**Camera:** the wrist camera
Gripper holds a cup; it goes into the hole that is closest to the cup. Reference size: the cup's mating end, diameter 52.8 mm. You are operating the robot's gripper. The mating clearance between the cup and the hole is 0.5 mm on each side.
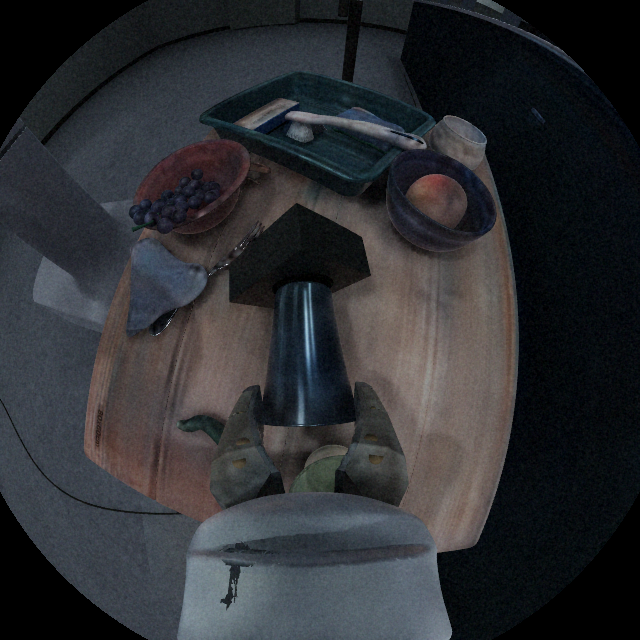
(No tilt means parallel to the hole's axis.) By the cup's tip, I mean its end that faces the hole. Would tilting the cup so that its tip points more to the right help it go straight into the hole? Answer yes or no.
no
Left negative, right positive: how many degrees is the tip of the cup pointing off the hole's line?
5°
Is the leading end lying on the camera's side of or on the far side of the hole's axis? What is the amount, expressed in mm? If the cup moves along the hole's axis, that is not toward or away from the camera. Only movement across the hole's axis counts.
Can't tell exactly from this view: somewhere between 4 mm to the camera's side and 6 mm to the far side. I'd look again from closer, or from another side.
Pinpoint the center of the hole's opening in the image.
[302, 287]
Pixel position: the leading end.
[303, 292]
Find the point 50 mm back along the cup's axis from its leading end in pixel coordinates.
[305, 350]
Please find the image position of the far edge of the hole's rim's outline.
[304, 297]
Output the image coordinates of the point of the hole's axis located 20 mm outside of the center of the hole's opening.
[305, 309]
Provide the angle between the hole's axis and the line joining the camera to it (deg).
67 deg
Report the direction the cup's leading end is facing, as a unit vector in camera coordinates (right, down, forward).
[-0.05, -0.95, 0.32]
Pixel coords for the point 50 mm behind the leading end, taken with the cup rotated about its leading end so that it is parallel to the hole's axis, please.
[310, 350]
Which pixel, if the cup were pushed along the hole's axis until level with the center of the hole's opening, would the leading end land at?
[303, 287]
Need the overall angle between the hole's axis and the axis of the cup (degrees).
6 deg
